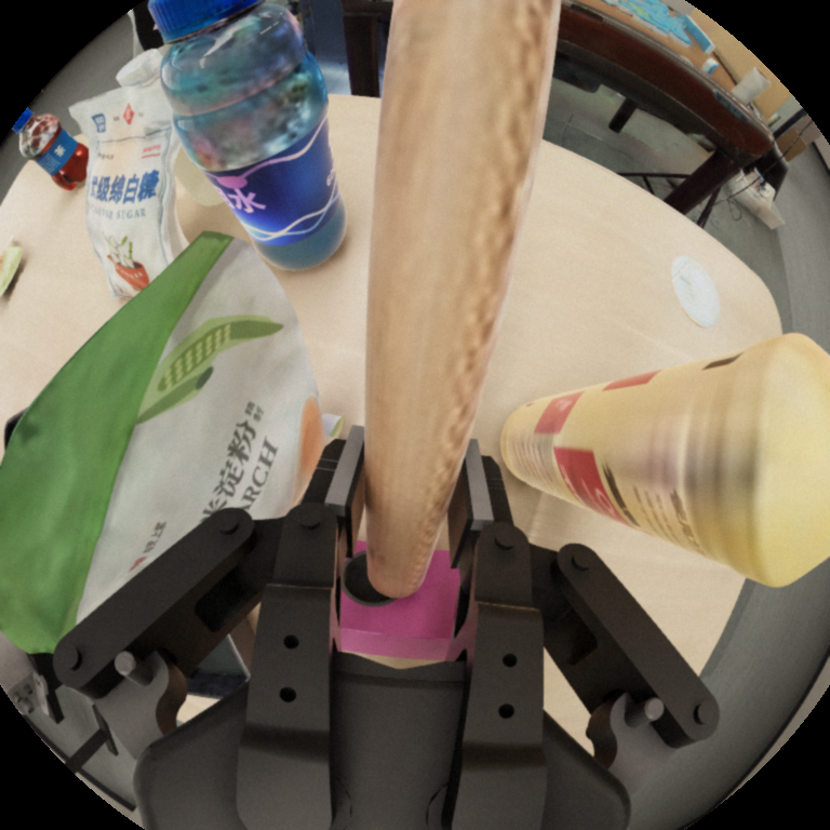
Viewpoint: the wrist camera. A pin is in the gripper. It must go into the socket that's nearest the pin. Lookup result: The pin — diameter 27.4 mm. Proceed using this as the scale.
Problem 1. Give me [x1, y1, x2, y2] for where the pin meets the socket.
[270, 410, 530, 670]
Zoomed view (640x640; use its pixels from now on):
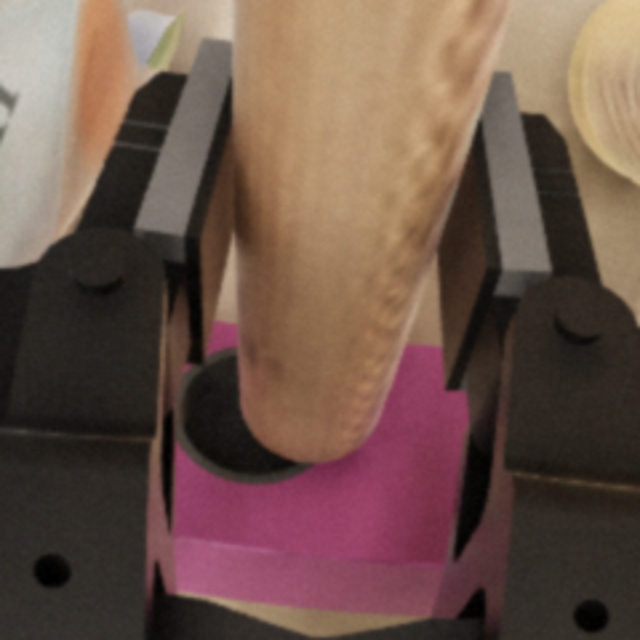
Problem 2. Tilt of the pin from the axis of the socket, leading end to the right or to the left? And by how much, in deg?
1 degree right
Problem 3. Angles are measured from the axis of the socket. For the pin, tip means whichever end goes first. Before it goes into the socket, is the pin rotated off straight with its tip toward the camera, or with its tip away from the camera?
It's rotated with its tip away from the camera.
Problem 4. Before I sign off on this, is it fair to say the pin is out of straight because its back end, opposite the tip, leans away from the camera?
No
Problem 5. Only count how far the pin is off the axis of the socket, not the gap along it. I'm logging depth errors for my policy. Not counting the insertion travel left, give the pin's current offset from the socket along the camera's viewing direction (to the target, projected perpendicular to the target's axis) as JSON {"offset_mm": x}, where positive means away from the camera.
{"offset_mm": 1.1}
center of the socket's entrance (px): (253, 411)
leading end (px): (310, 400)
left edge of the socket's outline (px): (181, 402)
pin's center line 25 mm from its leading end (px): (319, 346)
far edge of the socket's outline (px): (261, 354)
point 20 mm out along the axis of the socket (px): (256, 356)
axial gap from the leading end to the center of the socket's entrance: 5.0 mm
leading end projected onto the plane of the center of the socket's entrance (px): (308, 413)
